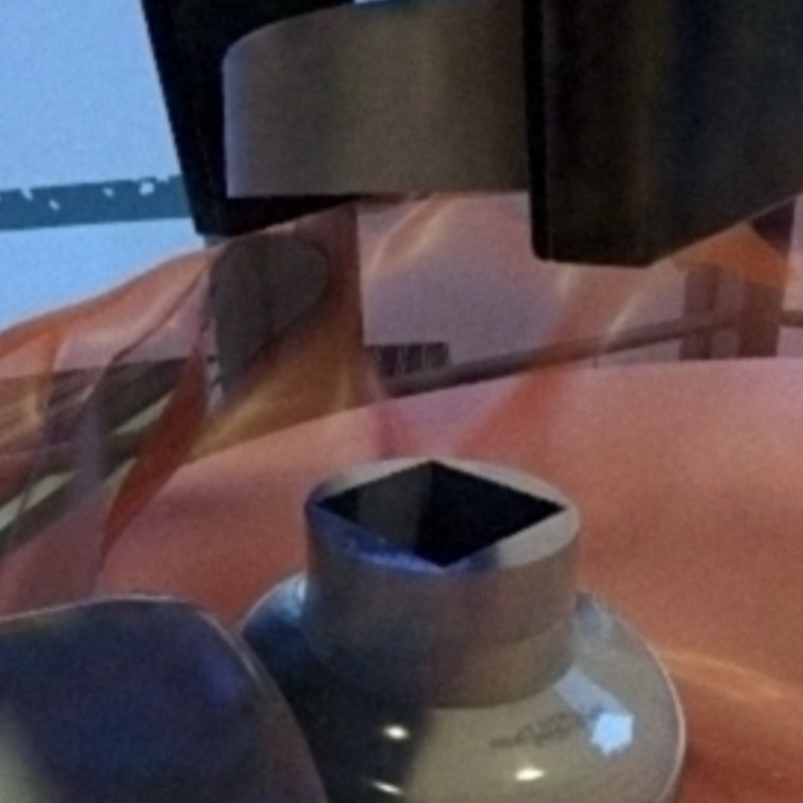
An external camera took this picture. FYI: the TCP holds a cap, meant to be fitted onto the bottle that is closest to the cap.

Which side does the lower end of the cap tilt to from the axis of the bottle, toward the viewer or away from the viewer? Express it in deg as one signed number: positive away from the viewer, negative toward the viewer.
-1

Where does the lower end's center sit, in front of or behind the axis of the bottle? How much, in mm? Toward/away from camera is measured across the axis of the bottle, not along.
11 mm in front

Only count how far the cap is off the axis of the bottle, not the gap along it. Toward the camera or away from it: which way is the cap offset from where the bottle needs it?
Toward

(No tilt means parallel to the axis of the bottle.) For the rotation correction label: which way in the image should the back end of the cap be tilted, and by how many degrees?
Left, 2°

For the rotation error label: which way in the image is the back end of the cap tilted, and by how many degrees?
Right, 2°

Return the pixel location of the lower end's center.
(450, 191)

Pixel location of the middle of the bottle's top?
(435, 504)

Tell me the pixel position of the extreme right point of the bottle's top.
(579, 510)

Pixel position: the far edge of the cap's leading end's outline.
(449, 192)

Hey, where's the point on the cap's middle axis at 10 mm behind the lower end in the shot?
(457, 66)

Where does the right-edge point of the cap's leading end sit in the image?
(699, 186)

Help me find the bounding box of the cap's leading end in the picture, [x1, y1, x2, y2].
[227, 185, 711, 196]

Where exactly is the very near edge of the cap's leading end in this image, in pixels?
(453, 190)

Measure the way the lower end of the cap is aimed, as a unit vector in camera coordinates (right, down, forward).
[0.02, 0.95, 0.30]

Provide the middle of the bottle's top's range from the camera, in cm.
8.6 cm

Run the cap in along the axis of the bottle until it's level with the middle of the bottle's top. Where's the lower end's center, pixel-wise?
(444, 548)

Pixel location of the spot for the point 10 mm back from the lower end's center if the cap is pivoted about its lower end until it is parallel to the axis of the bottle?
(453, 66)
